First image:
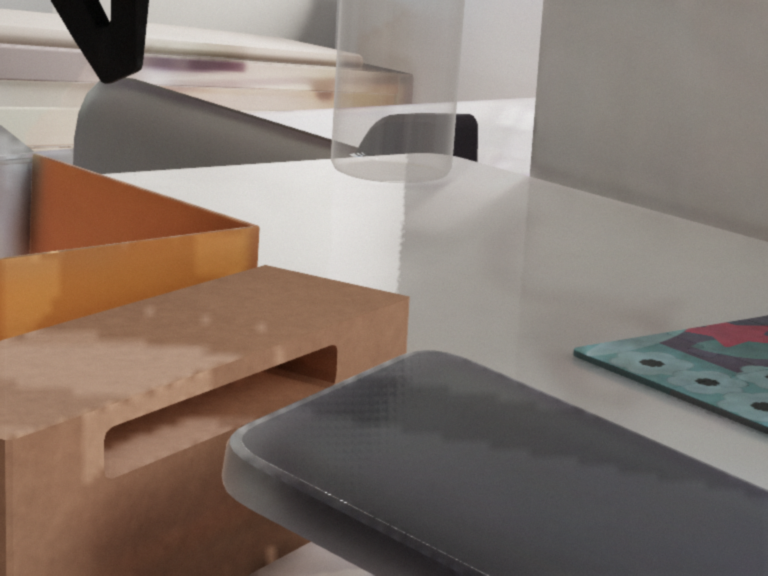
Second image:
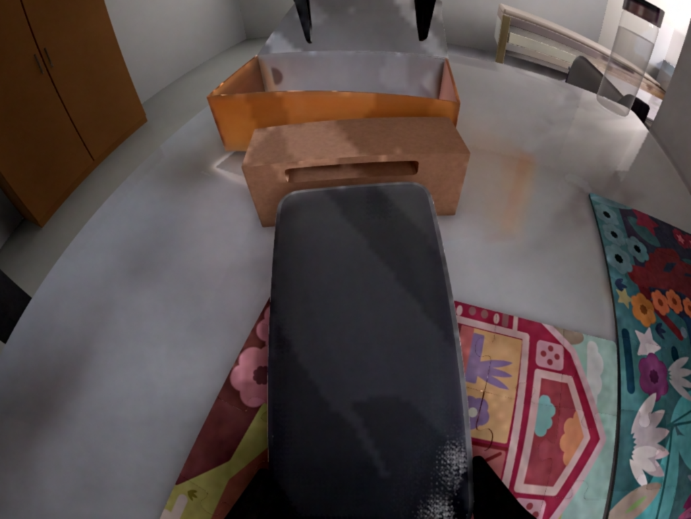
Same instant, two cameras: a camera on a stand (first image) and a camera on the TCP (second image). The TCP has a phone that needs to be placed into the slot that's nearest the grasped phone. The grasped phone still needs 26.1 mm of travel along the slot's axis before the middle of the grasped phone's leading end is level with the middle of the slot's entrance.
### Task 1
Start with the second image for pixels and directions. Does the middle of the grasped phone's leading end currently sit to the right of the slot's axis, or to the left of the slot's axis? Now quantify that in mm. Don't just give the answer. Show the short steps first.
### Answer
Leading end at [353, 189], slot at [352, 170]
Gap along the axis ≈ 26.1 mm
Pushed straight in, it lands at [351, 162]
Its miss has a component of 0.4 px left
Scale that way ≈ 1.6 px/mm
Offset = 0.4 / 1.6 = 0.2 mm
=> Left, 0.2 mm
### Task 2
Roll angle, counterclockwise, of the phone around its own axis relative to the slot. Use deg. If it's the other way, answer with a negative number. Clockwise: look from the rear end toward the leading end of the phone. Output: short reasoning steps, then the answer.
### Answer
Across its leading end, its midline runs from [290, 195] to [416, 185]
Matched to the slot, that would run from [290, 194] to [416, 186]
So it's rolled about 2° counterclockwise
=> 2
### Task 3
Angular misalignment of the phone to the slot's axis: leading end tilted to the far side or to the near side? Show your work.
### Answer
If it were straight, the phone would be seen about 41° from end-on
It's seen about 50° from end-on
Its rear end leans 50 - 41 = 9° to the far side, so its leading end points to the near side
=> Near side
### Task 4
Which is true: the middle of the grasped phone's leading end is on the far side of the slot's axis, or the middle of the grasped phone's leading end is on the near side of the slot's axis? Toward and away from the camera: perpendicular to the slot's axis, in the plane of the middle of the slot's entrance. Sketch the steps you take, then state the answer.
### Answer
The second image: leading end at [353, 189], slot at [352, 170]
The first image: leading end at [323, 405], slot at [231, 406]
Let g be the gap along the axis, d the offset away from the second image's camera, and s the offset to the right in the second image
s ≈ -0.3 mm
In the second image it looks 10.6 mm out along the axis: 0.6 g + 0.8 d = 10.6
In the first image it looks -5.7 mm across the axis (down is positive): 0.9 d - 0.43 s = -5.7
Solving: g = 26.3 mm, d = -6.5 mm
=> Near side
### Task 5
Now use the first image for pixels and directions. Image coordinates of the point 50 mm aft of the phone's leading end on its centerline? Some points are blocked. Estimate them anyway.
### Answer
[514, 496]
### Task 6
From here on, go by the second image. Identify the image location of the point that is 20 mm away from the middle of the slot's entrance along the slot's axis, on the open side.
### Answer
[353, 191]
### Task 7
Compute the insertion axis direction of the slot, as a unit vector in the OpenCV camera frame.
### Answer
[-0.04, -0.80, 0.60]
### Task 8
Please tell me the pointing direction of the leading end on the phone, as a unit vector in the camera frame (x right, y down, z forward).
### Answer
[-0.04, -0.89, 0.46]
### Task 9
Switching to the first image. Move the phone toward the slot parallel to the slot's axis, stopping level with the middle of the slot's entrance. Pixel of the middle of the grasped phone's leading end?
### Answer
[230, 380]
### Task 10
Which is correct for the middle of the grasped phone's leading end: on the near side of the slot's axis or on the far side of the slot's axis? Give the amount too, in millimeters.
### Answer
Near side, 2.9 mm
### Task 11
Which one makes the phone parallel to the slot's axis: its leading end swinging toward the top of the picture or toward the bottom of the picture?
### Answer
Down
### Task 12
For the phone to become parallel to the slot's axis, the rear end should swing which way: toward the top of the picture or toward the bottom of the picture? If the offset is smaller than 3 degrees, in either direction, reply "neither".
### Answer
Up
